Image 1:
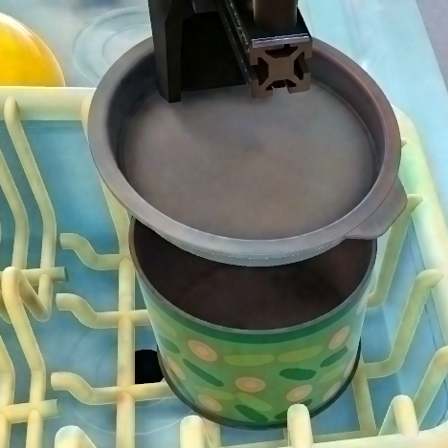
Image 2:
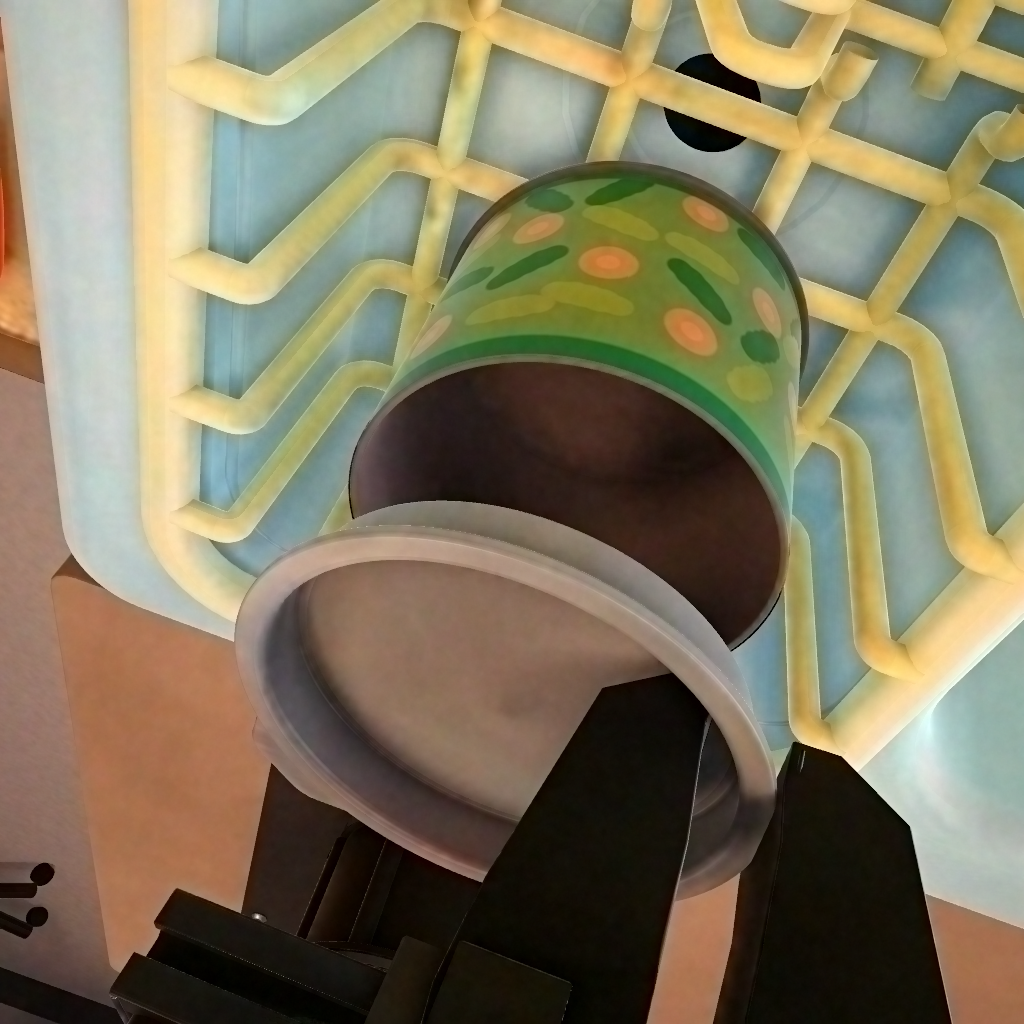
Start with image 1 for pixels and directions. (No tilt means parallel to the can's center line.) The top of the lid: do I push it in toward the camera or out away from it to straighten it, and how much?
Out away from the camera, 5 degrees
